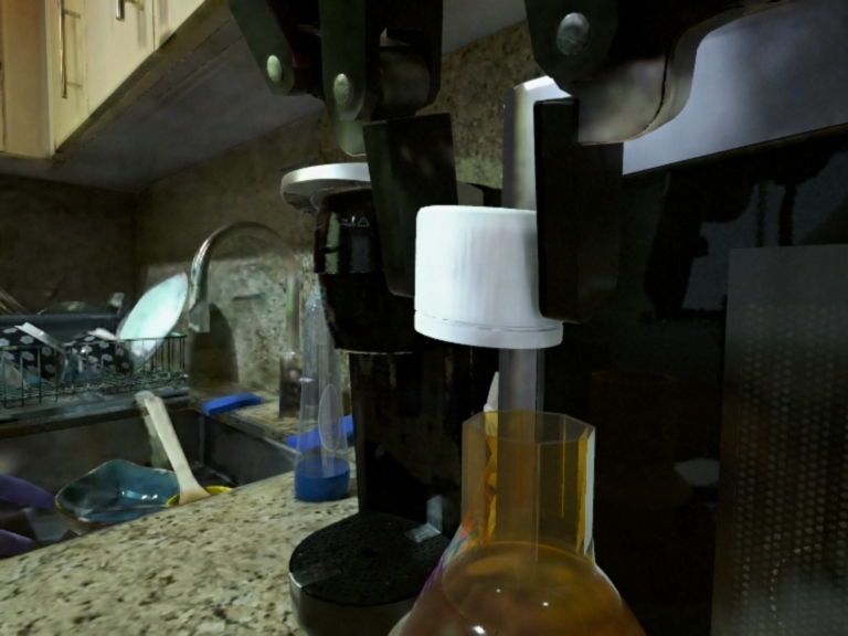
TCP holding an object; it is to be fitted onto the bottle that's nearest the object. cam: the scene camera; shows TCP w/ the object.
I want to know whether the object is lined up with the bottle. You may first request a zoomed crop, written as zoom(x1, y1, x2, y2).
zoom(310, 120, 690, 500)
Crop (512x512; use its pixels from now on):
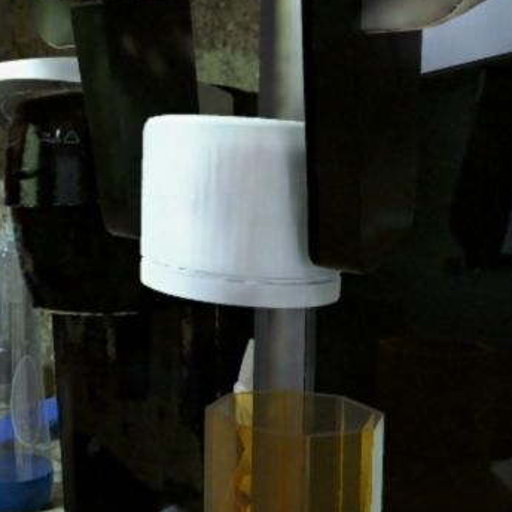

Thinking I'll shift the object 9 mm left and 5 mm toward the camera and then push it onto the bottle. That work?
No. That move goes the wrong way. Tilt the object's top 5 degrees left and 6 degrees away from the camera, pivoting on its lower end. Move the object 9 mm right and 5 mm toward the camera. Then guide it straight on.
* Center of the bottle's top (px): (293, 410)
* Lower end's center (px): (238, 286)
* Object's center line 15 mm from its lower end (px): (247, 190)
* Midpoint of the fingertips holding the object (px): (252, 238)
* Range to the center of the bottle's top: 10.0 cm
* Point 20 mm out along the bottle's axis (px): (296, 275)
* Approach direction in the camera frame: [-0.01, 1.00, 0.05]
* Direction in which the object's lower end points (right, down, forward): [-0.07, 0.98, 0.17]

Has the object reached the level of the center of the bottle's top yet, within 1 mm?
No
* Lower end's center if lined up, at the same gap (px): (295, 290)
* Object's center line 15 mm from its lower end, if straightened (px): (240, 190)
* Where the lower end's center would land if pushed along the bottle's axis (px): (237, 397)
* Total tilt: 7 degrees
